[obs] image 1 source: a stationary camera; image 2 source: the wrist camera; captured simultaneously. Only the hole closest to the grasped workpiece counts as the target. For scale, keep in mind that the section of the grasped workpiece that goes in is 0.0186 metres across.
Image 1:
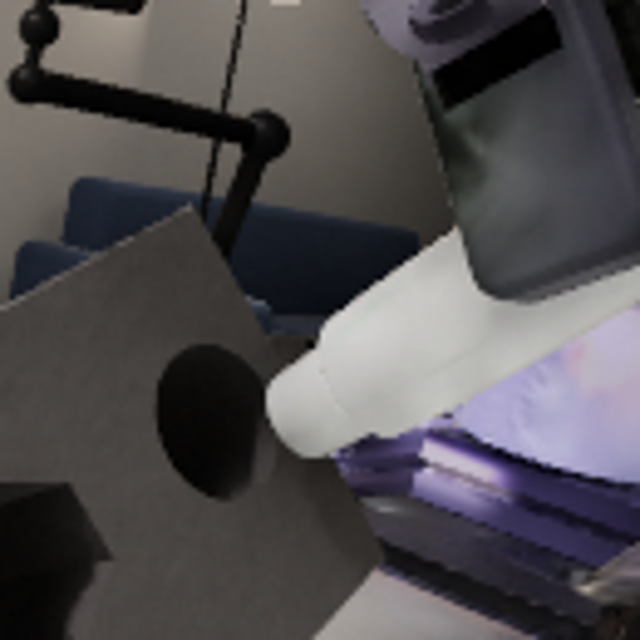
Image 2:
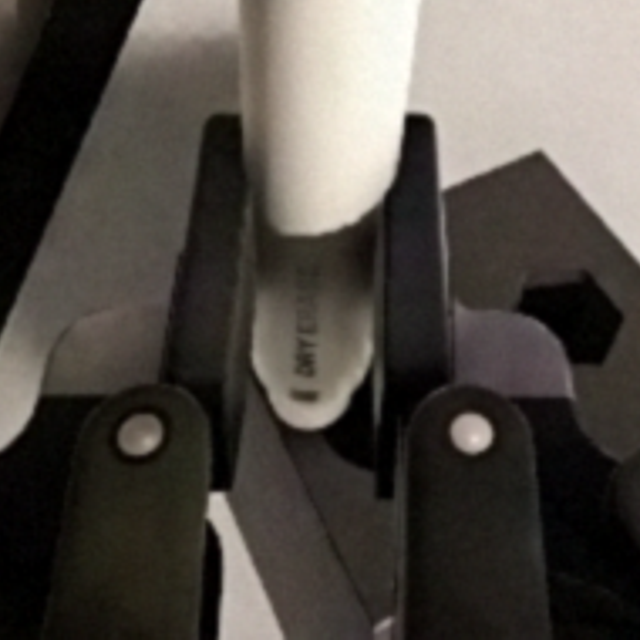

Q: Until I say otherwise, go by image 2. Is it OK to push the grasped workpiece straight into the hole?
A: No. Tilt the grasped workpiece's rear end 10 deg away from the viewer, pivoting on its leading end. Shift the grasped workpiece 11.8 mm to the right. Then slide it straight in.
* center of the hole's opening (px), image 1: (219, 421)
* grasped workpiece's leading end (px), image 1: (299, 417)
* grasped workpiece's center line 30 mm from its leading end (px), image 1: (456, 319)
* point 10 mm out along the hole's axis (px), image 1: (269, 404)
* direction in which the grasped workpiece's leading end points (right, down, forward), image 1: [-0.57, 0.44, 0.69]
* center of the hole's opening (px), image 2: (383, 404)
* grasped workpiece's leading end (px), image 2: (310, 387)
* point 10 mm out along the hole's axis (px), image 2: (387, 365)
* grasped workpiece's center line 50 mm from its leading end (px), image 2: (318, 219)
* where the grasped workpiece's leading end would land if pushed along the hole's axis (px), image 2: (310, 401)
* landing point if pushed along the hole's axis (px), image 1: (281, 422)
